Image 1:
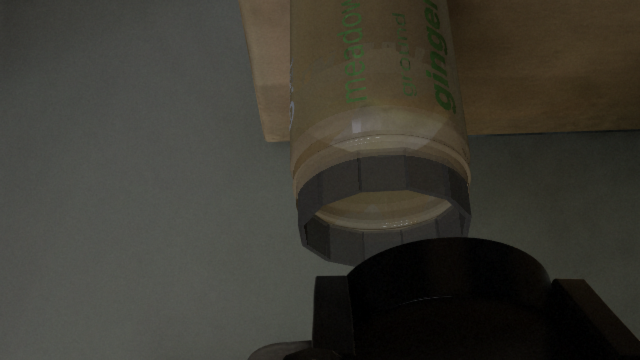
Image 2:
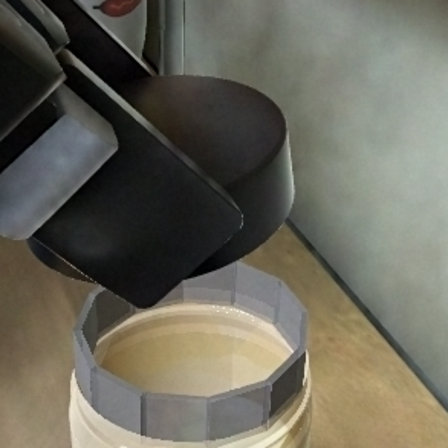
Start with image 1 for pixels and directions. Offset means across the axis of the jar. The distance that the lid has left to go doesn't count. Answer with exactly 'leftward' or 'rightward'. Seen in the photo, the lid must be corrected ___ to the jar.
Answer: leftward
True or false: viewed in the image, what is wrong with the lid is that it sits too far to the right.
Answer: True
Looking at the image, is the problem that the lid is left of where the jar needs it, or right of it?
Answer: It's right of it.
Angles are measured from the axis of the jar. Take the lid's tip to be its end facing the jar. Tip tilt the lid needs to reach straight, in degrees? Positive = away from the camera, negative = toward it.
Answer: -9°
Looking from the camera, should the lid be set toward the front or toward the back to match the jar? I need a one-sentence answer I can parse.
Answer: It should be set toward the back.
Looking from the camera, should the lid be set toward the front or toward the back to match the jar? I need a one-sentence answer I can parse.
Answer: It should be set toward the back.
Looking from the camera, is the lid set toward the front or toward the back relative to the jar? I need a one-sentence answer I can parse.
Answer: It is set toward the front.
